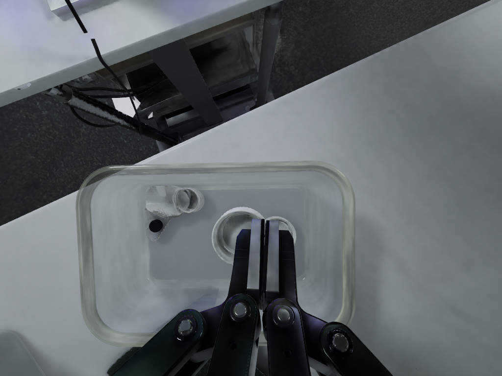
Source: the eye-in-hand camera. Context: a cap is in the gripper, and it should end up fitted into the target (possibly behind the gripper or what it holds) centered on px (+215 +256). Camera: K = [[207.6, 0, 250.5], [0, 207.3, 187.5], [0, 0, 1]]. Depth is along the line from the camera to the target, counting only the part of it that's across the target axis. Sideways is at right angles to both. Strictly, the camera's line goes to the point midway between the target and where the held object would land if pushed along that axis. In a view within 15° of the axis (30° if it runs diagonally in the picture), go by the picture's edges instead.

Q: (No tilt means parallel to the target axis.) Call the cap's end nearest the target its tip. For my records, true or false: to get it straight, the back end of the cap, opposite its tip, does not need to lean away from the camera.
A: True
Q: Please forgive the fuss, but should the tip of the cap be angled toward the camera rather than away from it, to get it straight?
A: No
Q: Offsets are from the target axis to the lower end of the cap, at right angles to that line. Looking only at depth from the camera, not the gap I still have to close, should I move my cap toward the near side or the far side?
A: Toward the far side.
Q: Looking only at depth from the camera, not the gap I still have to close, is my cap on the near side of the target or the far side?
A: It's on the near side.
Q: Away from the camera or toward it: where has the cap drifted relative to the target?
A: Toward it
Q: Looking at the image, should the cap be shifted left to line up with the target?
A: Yes
